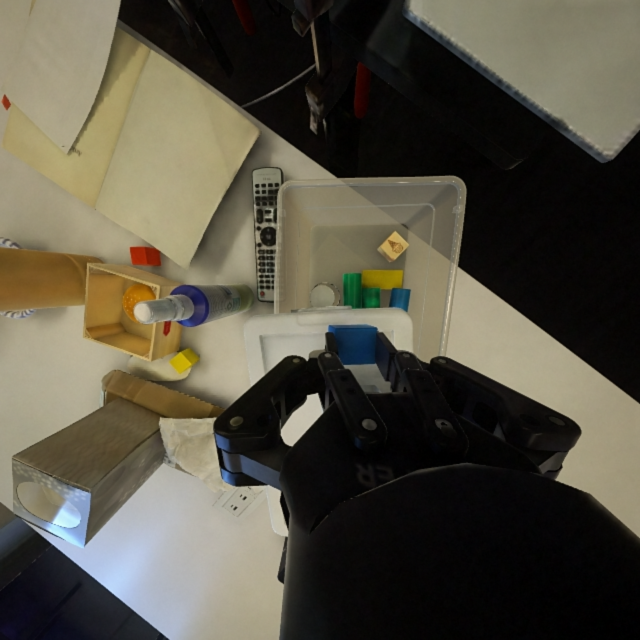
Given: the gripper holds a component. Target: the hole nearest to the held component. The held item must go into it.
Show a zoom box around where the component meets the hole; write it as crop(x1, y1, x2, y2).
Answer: crop(280, 310, 400, 430)
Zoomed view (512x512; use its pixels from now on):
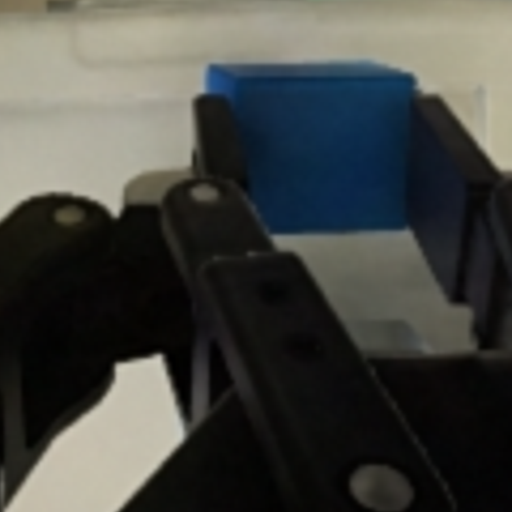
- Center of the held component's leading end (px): (302, 220)
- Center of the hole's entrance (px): (332, 342)
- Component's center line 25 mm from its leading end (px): (308, 93)
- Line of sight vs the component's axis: 71°
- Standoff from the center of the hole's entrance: 21.9 mm
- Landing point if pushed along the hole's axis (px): (298, 326)
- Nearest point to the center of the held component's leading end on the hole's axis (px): (338, 233)

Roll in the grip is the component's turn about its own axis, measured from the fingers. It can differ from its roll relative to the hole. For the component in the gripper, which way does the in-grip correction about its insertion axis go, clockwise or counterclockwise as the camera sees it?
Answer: clockwise

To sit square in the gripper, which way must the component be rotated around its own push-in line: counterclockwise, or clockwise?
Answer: It must be rotated clockwise, by 7 degrees.

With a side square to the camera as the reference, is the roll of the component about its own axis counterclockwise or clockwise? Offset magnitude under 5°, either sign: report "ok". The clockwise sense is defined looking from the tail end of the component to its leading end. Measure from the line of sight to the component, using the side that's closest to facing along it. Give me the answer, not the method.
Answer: Counterclockwise

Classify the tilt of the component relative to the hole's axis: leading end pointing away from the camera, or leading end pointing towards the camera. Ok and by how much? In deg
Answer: Towards, 2°

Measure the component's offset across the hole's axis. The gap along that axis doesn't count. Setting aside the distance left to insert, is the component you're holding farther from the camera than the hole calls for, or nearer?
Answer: Farther

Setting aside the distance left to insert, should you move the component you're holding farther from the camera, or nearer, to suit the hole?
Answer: Nearer

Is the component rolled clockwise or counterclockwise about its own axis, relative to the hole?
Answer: Counterclockwise

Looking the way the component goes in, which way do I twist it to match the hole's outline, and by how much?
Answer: Clockwise, 6°

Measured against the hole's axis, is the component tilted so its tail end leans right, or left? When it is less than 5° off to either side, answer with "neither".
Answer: neither
